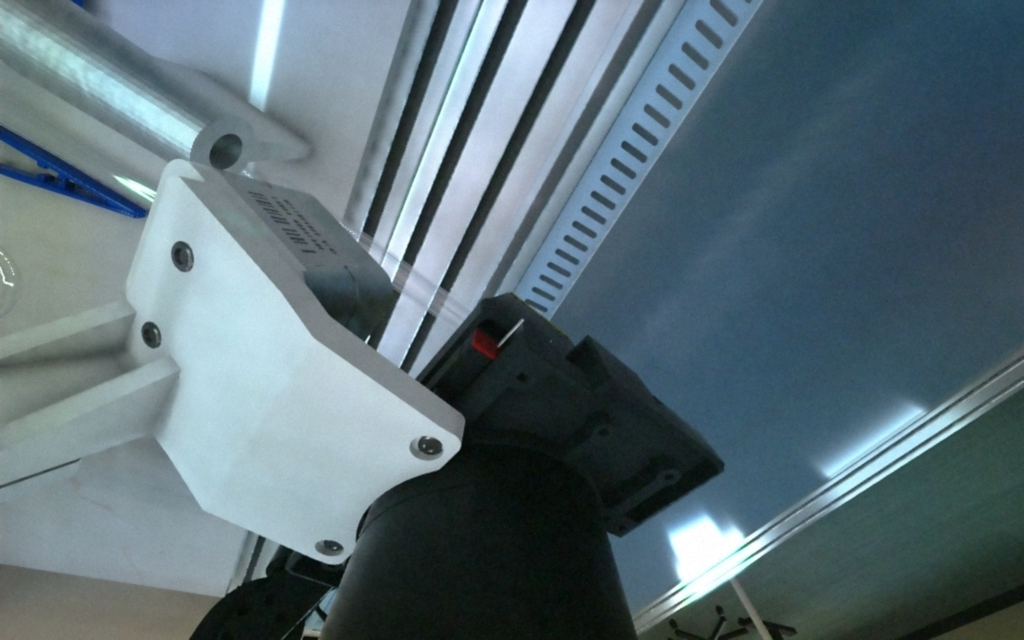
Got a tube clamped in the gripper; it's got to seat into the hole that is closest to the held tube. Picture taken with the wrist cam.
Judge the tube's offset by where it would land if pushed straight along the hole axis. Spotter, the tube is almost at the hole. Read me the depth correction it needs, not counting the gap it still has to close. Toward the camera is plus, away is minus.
-2 mm
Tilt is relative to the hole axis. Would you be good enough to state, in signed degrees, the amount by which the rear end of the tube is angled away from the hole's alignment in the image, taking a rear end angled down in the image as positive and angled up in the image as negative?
+3°
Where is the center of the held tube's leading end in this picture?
(274, 188)
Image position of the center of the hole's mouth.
(226, 152)
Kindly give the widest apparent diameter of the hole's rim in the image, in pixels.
40 px
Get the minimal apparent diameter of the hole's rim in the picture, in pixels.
29 px
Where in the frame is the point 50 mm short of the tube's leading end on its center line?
(382, 263)
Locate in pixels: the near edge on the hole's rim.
(213, 143)
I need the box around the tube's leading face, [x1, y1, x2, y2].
[260, 174, 286, 201]
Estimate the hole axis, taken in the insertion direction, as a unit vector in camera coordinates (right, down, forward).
[-0.80, -0.52, -0.31]
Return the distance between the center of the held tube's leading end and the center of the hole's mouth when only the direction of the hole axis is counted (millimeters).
20 mm
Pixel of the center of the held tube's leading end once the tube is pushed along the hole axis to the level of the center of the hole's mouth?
(220, 154)
